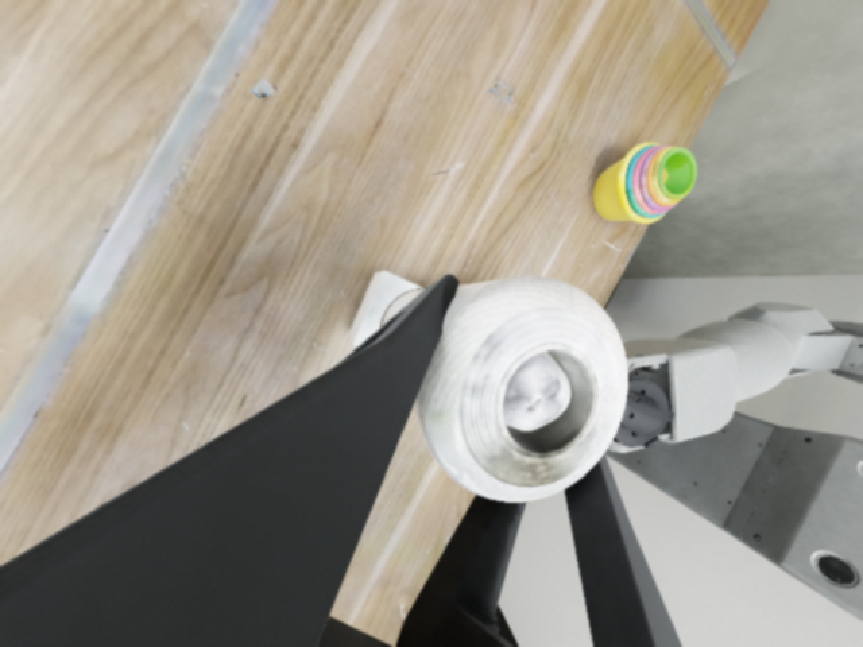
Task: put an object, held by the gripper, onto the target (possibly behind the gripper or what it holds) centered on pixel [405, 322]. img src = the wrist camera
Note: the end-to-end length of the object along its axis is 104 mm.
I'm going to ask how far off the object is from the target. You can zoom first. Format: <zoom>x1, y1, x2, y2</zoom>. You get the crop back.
<zoom>250, 110, 650, 510</zoom>
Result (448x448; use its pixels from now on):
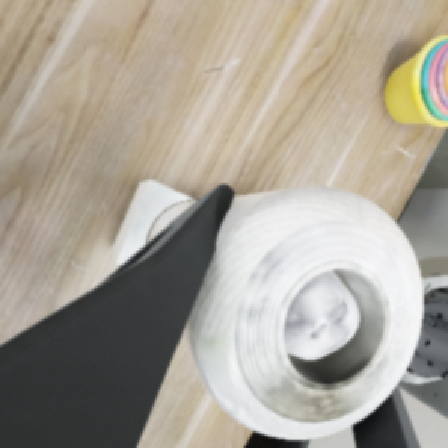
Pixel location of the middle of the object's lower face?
(195, 249)
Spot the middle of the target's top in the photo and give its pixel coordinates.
(174, 238)
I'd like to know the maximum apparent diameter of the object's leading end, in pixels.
100
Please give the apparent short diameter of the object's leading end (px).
96
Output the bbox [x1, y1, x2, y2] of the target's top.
[114, 178, 228, 292]
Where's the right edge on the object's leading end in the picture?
(242, 247)
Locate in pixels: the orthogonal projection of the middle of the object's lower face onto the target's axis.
(213, 261)
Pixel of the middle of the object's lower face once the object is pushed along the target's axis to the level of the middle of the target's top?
(161, 230)
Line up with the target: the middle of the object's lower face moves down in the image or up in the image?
Down
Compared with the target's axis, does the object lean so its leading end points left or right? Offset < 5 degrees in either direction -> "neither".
neither
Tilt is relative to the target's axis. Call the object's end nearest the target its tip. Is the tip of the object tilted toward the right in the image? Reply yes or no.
yes
